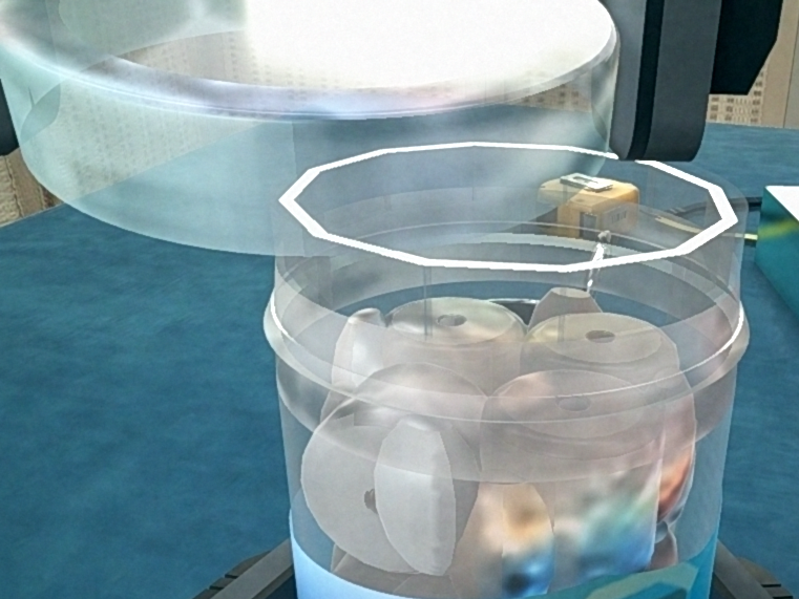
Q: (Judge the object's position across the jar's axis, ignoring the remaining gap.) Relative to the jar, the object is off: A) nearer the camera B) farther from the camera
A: A

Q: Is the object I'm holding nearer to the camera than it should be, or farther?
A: It's nearer than it should be.

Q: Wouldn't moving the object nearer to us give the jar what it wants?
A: No

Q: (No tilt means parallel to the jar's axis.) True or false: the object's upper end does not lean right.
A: false

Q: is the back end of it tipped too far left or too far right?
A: right

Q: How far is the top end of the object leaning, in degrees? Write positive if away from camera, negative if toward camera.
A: -10°

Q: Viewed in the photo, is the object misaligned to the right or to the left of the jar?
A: Left
